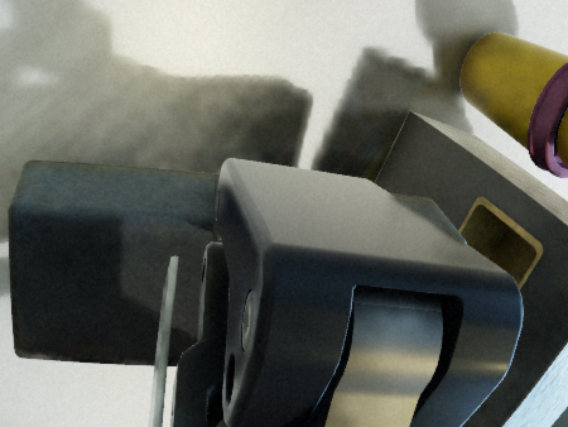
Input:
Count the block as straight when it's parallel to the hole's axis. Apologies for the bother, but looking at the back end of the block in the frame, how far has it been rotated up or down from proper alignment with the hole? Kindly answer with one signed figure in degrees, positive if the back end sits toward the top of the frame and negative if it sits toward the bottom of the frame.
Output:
-2°
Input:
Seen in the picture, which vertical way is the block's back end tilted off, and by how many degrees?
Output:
Down, 2°
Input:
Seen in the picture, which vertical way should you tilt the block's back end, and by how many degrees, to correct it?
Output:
Up, 2°
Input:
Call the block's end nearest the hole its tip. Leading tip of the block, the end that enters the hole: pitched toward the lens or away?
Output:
Toward the lens
